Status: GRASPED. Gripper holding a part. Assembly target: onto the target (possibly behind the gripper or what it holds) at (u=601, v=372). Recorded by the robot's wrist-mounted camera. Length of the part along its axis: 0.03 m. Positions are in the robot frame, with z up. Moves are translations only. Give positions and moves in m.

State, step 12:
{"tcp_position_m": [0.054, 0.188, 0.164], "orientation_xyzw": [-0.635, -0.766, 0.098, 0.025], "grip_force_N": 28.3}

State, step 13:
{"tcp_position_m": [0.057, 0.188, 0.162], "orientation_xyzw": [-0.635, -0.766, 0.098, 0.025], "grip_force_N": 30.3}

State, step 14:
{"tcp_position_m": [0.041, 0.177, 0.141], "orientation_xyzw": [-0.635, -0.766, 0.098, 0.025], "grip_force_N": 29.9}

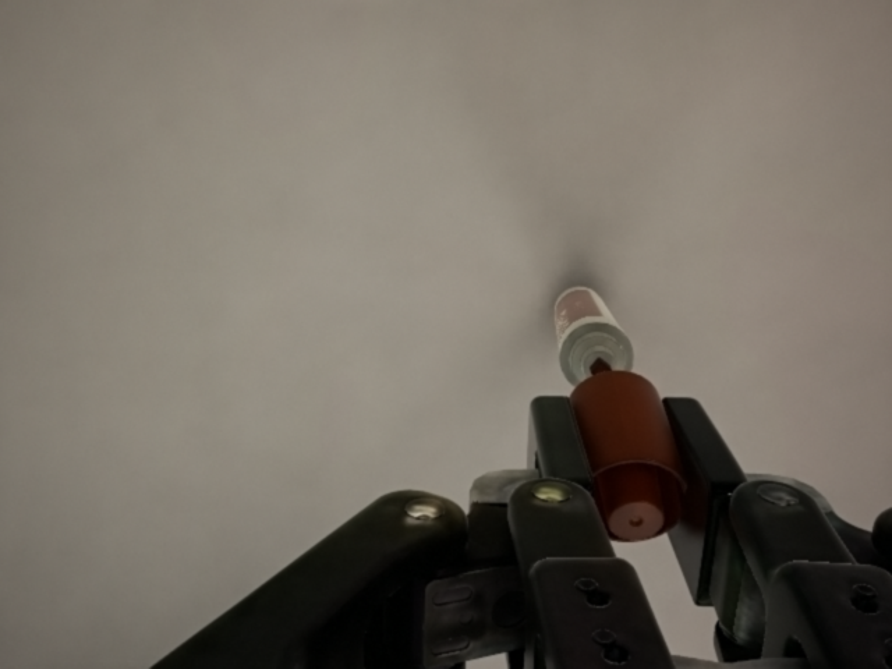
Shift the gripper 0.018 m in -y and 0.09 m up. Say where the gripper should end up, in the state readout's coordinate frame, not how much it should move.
[0.041, 0.159, 0.231]

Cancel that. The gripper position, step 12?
[0.054, 0.188, 0.164]

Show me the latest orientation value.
[-0.635, -0.766, 0.098, 0.025]
